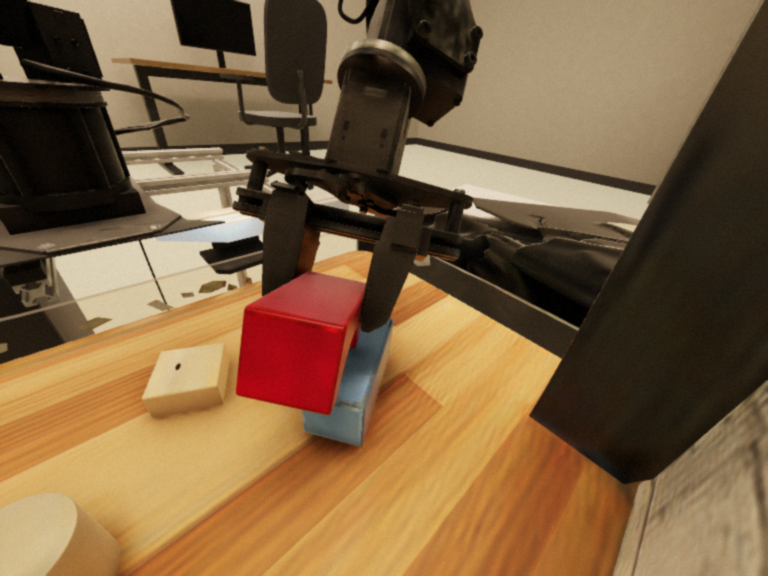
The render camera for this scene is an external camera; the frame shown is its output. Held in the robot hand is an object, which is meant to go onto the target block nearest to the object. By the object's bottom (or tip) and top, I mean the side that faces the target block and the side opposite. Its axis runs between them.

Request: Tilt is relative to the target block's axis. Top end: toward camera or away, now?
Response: away

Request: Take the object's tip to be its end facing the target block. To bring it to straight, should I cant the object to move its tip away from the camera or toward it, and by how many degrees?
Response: Tip away from the camera, 18°

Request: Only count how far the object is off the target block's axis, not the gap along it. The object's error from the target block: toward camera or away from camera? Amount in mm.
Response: Toward camera, 19.2 mm.

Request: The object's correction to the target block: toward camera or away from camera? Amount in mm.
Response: Away from camera, 19.2 mm.

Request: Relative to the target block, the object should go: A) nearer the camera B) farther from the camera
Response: B

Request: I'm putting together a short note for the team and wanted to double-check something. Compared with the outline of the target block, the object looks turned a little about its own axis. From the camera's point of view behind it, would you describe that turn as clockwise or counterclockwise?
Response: Counterclockwise

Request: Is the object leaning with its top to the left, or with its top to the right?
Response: Top to the right

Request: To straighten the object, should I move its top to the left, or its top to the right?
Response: Top to the left

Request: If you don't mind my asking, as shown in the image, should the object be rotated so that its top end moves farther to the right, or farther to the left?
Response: Its top end should move 10° farther to the left.

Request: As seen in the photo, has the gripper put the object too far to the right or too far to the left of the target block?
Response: It has put it too far to the left.

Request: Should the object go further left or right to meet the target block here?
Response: right
